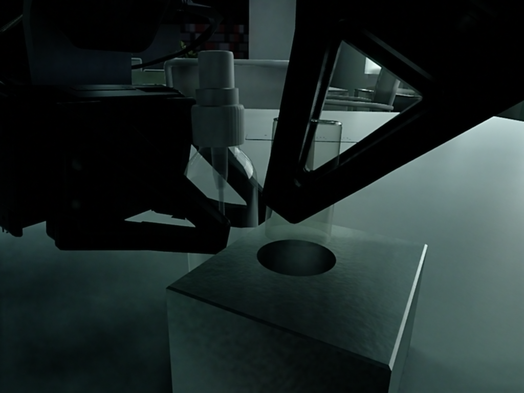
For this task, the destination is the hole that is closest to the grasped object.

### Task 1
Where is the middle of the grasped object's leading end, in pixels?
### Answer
(297, 234)
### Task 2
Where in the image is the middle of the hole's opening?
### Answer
(296, 256)
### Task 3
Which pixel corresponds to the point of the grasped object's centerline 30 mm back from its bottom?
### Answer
(304, 151)
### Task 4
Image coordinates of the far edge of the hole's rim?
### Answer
(297, 239)
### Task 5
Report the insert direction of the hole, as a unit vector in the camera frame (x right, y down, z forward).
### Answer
[-0.02, 0.95, 0.31]
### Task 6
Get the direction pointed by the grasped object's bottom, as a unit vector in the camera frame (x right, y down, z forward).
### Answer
[-0.07, 0.97, 0.22]
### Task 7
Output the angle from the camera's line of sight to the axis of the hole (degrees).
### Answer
63.1 degrees
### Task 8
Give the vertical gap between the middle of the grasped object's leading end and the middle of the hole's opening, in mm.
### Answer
4 mm
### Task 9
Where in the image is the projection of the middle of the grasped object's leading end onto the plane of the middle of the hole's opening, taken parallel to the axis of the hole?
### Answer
(296, 246)
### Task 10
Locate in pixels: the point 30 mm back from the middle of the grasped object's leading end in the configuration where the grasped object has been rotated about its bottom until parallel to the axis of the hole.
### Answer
(301, 152)
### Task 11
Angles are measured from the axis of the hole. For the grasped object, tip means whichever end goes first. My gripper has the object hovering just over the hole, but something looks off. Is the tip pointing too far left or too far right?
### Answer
Too far left.
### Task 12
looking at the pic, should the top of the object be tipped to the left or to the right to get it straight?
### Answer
left
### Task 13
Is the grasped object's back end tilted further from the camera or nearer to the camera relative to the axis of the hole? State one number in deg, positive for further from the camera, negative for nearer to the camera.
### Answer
5.3
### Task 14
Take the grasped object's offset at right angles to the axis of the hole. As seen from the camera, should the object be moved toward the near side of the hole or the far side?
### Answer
near
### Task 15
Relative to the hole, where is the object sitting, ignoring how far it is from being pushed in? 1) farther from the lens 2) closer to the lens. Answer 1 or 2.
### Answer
1
